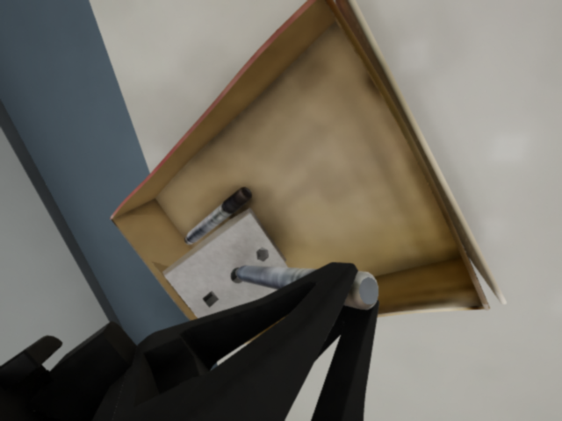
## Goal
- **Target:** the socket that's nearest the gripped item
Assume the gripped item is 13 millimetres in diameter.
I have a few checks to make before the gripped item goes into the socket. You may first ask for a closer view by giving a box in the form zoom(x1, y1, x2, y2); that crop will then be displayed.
zoom(190, 220, 290, 320)
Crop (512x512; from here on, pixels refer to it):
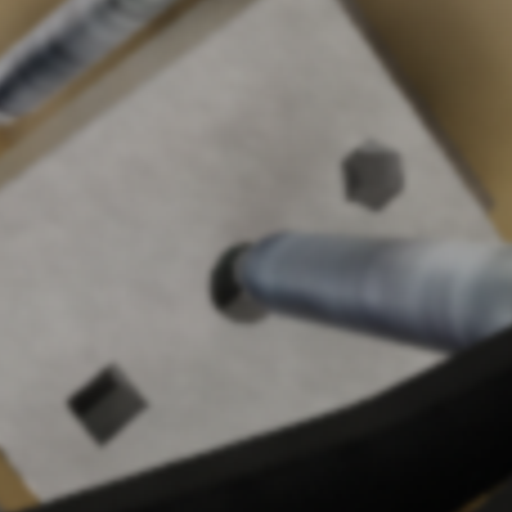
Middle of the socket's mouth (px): [248, 282]
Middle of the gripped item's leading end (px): [252, 268]
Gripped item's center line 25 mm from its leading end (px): [302, 275]
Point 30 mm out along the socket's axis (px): [306, 298]
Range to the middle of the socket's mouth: 23.5 cm
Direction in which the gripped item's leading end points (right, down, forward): [-0.46, 0.17, 0.87]
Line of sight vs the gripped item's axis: 18 degrees
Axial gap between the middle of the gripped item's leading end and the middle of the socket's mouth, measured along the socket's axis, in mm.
Hard to tell from this far: about 0 to 15 mm. A closer look would settle it.
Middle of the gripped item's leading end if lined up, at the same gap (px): [262, 286]
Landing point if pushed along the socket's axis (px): [238, 265]
